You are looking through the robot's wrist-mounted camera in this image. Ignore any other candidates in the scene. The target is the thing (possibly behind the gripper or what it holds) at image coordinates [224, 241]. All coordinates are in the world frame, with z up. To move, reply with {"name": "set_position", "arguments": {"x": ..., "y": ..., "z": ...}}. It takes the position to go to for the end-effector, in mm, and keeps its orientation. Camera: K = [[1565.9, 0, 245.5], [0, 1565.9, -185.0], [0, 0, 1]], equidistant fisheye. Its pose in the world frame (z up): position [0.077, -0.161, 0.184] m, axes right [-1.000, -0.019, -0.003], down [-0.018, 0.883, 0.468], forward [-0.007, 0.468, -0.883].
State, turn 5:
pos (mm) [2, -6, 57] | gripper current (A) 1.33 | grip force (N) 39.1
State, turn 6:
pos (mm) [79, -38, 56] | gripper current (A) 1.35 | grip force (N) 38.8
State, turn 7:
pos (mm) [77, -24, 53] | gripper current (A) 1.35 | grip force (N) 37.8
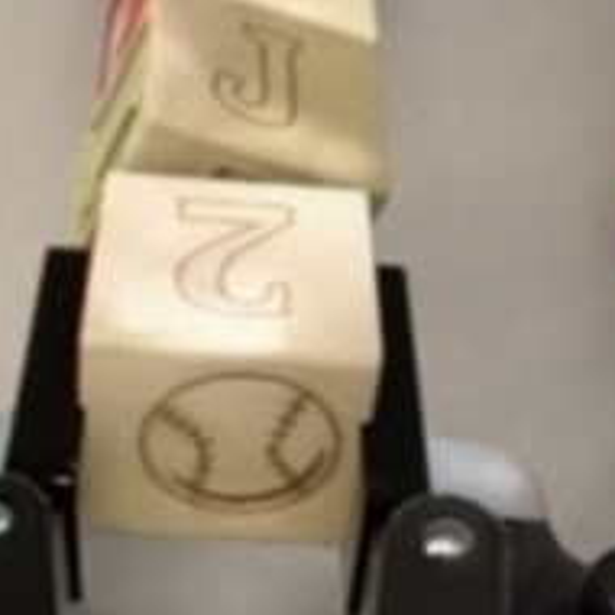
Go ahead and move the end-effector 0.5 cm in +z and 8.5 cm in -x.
{"name": "set_position", "arguments": {"x": -8, "y": -24, "z": 58}}
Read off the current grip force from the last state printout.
37.8 N
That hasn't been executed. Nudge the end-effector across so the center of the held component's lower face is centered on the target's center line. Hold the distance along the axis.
{"name": "set_position", "arguments": {"x": 77, "y": -26, "z": 53}}
